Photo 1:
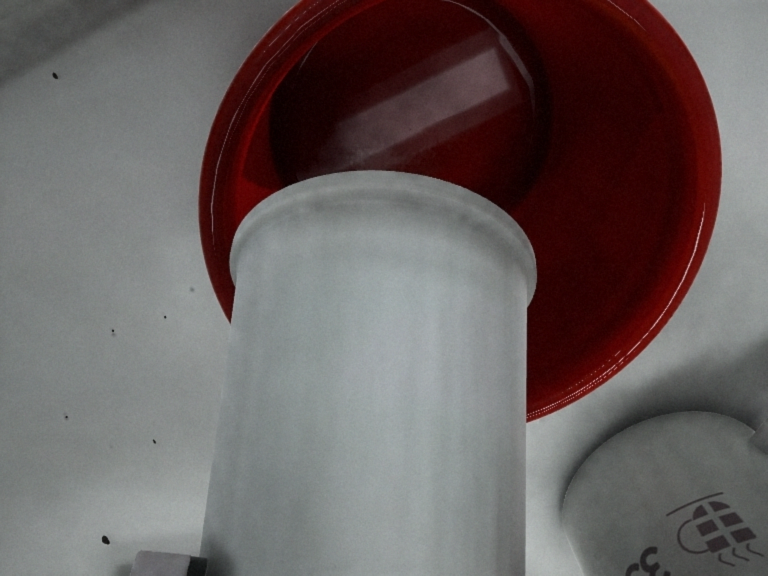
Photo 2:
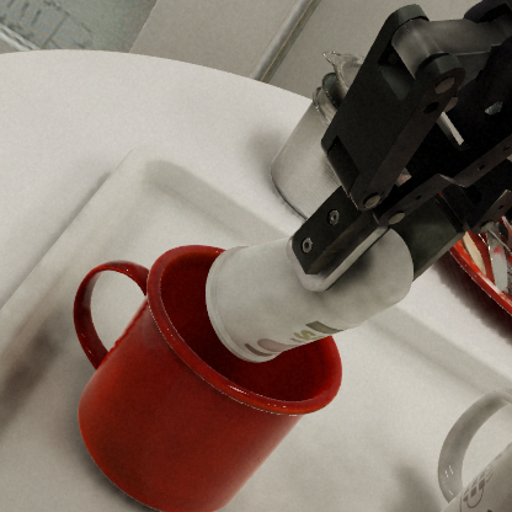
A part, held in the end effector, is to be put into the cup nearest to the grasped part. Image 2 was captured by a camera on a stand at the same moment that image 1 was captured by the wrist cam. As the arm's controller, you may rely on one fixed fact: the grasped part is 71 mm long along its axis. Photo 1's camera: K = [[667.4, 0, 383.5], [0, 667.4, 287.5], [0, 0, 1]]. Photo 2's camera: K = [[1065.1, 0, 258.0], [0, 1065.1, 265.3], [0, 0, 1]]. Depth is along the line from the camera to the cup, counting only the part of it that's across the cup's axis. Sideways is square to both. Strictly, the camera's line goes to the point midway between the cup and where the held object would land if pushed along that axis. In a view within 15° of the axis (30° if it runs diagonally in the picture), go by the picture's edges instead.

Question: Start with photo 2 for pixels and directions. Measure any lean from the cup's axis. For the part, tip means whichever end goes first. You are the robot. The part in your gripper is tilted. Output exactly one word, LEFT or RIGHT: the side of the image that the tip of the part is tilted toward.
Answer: LEFT
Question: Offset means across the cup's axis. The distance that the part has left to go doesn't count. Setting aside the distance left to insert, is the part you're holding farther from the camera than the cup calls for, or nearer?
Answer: Nearer
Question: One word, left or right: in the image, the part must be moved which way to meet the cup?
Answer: right
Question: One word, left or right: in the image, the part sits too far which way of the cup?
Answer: left
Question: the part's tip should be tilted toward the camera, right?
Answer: yes
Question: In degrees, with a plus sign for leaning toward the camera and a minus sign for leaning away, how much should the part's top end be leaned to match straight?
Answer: -18°
